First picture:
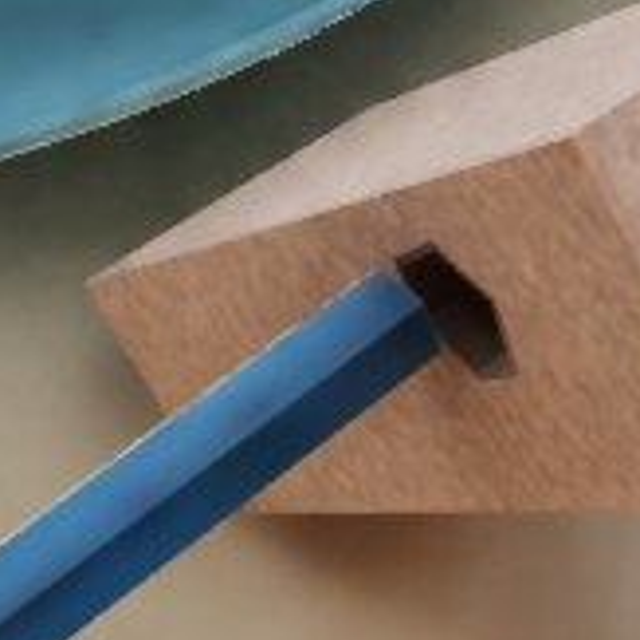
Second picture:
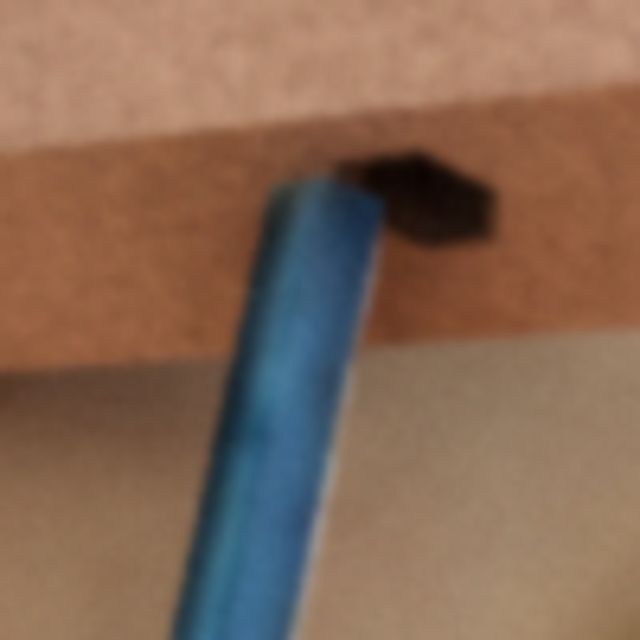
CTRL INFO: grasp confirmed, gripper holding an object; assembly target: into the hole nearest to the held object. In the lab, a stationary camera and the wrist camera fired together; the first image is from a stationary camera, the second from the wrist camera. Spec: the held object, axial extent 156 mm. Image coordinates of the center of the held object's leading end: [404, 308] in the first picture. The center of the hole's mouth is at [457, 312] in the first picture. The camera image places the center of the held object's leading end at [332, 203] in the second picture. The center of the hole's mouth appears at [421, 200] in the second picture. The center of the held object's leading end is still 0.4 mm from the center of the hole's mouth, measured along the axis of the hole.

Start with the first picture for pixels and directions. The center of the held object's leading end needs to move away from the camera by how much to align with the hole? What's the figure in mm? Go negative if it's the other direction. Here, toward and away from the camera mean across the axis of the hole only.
-5.1

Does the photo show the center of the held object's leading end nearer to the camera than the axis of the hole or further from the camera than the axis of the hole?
Further

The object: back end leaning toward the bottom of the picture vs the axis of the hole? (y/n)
Yes
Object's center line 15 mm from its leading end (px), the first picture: [218, 447]
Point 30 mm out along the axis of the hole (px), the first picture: [42, 592]
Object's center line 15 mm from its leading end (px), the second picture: [283, 428]
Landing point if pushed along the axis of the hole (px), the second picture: [334, 197]
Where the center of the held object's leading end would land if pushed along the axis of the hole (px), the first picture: [409, 304]

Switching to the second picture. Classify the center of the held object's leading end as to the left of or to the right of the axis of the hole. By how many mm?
5.2 mm left

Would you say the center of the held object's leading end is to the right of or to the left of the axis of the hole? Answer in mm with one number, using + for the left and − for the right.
+5.2
